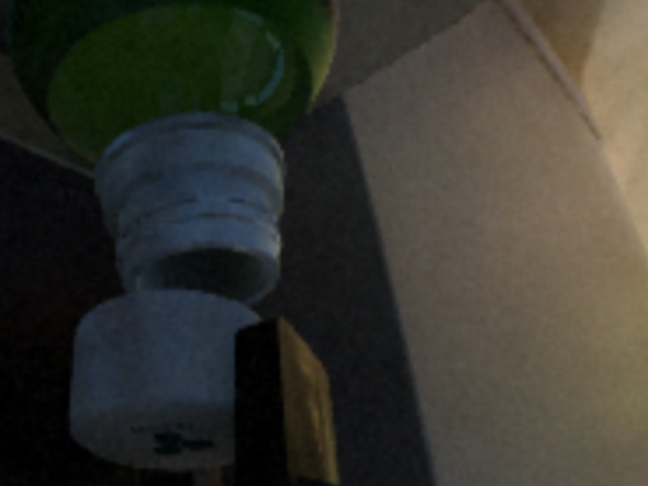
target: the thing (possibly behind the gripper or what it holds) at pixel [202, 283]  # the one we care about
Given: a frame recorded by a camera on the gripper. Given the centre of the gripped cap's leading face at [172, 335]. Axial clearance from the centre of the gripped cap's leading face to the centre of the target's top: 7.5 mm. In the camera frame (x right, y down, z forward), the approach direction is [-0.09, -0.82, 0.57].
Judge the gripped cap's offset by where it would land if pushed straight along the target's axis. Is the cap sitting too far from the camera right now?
Yes
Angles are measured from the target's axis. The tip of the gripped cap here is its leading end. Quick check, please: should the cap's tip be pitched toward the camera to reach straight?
Yes
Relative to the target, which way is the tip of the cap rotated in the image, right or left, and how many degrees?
Right, 5 degrees
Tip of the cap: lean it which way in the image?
Left
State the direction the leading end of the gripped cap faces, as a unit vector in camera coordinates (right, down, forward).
[0.01, -0.78, 0.62]
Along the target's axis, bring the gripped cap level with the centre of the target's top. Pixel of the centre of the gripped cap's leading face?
[168, 293]
